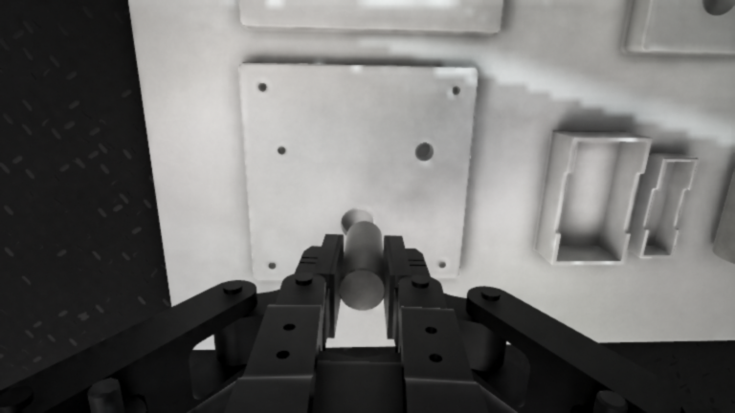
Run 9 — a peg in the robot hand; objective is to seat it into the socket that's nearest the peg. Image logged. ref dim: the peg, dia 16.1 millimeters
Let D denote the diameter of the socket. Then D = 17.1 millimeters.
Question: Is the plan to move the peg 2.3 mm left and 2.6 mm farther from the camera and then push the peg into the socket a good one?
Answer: Not yet. Tilt the peg's back end 3 degrees right, pivoting on its leading end. Then make that move, and guide it straight in.

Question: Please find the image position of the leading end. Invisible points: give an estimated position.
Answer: (364, 237)

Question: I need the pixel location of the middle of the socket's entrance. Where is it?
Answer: (357, 224)

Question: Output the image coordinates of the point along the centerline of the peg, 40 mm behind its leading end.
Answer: (362, 277)

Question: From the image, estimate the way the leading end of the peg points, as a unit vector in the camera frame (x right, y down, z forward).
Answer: [0.01, -0.29, 0.96]

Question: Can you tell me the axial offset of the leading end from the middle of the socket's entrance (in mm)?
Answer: 25.5 mm

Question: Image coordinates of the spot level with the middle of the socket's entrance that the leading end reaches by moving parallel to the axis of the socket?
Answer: (361, 218)

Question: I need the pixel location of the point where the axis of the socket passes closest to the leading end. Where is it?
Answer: (359, 243)
